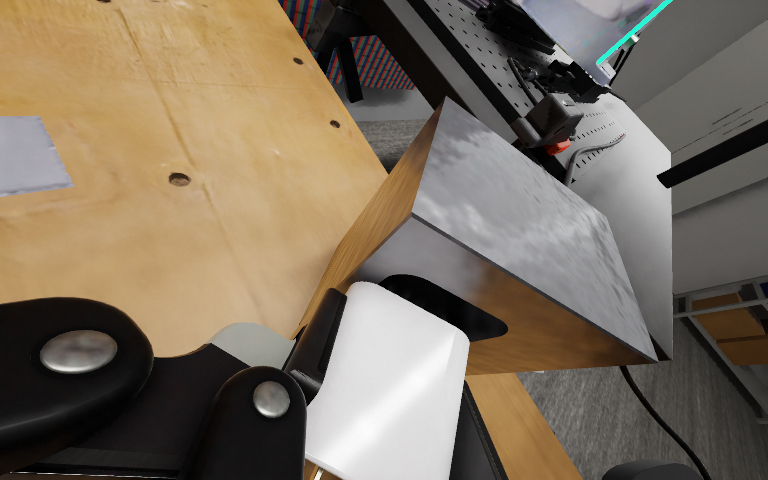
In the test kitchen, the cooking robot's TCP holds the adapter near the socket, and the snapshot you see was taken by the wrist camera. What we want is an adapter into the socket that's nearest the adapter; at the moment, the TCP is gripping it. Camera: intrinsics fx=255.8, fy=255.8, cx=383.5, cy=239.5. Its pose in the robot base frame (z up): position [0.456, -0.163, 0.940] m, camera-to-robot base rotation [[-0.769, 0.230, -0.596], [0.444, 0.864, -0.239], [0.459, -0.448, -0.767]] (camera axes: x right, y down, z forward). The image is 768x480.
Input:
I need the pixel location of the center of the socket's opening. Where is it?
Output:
(435, 313)
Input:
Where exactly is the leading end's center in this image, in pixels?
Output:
(402, 322)
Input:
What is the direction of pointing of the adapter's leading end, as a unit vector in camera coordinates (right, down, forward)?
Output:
[0.36, -0.65, 0.66]
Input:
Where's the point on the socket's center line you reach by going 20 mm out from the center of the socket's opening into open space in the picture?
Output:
(424, 378)
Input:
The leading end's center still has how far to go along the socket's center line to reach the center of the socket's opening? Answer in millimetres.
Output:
4.2 mm
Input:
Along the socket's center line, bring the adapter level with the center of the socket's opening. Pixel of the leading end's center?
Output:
(404, 310)
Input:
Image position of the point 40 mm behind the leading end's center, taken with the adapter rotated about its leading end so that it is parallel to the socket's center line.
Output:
(365, 477)
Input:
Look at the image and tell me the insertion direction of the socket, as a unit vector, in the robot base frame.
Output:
[-0.74, -0.67, 0.00]
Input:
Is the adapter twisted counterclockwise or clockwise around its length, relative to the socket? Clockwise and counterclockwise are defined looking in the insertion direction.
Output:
counterclockwise
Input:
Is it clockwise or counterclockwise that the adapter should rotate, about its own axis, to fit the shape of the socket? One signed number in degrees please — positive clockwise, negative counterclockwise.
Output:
11
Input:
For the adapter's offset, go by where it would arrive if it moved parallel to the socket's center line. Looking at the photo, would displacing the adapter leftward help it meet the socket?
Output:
No
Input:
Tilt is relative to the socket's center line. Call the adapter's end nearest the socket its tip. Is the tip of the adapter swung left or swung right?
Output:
It's swung right.
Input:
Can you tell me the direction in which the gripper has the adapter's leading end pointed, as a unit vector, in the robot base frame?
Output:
[-0.83, -0.56, -0.05]
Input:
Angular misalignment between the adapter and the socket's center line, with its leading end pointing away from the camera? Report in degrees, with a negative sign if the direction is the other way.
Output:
7
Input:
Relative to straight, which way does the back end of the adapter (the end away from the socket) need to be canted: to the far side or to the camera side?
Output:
Far side
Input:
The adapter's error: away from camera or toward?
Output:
Away from the camera.
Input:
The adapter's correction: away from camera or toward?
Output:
Toward the camera.
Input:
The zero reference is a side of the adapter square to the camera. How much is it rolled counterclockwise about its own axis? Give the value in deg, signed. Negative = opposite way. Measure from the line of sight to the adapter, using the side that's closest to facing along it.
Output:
-12
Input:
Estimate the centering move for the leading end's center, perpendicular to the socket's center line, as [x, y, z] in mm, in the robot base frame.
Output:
[-4.4, 4.8, 8.6]
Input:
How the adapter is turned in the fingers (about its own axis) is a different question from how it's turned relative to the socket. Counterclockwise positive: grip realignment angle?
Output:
-12°
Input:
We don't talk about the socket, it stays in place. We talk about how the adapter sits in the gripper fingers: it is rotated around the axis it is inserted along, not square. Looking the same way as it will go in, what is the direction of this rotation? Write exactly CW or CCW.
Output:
CCW
